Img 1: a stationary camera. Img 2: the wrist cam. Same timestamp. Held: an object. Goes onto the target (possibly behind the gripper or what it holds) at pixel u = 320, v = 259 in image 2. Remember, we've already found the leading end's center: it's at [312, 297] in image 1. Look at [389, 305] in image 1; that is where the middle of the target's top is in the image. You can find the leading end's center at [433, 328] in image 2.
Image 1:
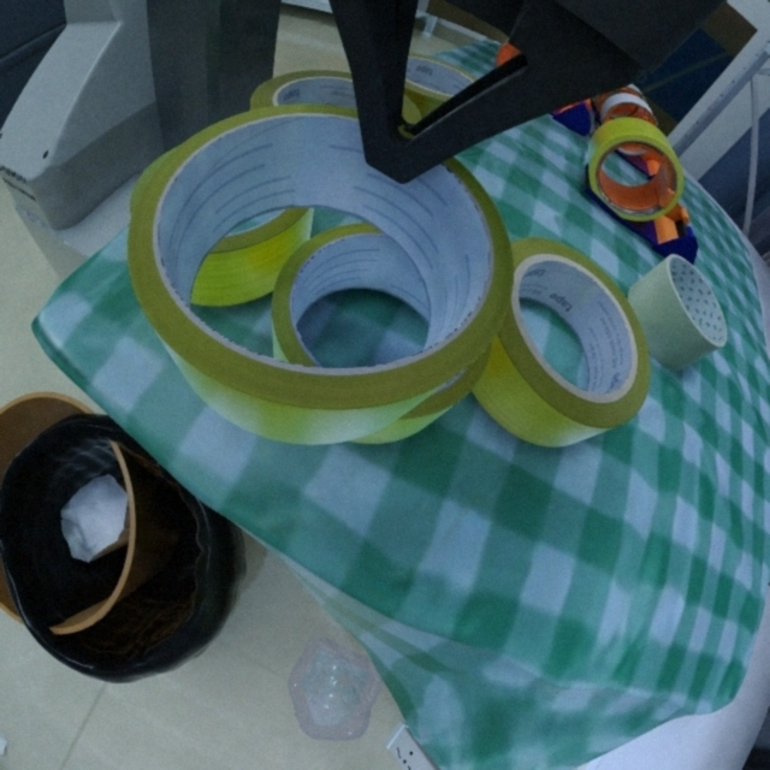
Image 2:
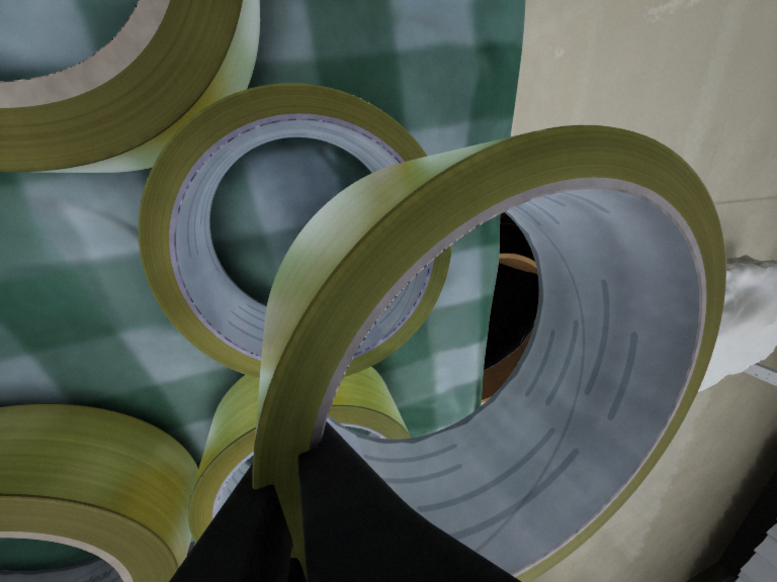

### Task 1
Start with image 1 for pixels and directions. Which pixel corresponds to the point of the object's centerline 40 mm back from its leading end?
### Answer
[332, 207]

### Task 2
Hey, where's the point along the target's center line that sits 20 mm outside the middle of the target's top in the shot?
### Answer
[404, 275]

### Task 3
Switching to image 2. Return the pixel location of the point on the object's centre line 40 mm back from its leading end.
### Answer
[545, 425]

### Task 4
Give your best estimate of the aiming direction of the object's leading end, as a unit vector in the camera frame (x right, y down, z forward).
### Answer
[-0.34, -0.30, 0.89]

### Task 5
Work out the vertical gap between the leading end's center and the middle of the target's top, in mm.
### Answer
21.2 mm

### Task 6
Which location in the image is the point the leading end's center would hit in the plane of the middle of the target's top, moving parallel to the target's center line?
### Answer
[406, 301]

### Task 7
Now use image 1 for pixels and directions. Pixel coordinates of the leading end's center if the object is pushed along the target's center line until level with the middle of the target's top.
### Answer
[308, 330]

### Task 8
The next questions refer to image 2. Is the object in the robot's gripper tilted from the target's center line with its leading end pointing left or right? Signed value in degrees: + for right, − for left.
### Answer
-2

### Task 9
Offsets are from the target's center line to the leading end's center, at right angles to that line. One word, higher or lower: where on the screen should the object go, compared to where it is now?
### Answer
higher

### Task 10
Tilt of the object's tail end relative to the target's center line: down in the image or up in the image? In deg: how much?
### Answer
up, 3°

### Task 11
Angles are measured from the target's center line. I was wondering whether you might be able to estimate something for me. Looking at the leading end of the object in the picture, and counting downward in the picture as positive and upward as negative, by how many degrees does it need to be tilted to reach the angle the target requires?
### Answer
-3°

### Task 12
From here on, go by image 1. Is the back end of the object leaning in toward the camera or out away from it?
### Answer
toward

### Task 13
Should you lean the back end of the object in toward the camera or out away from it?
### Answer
away
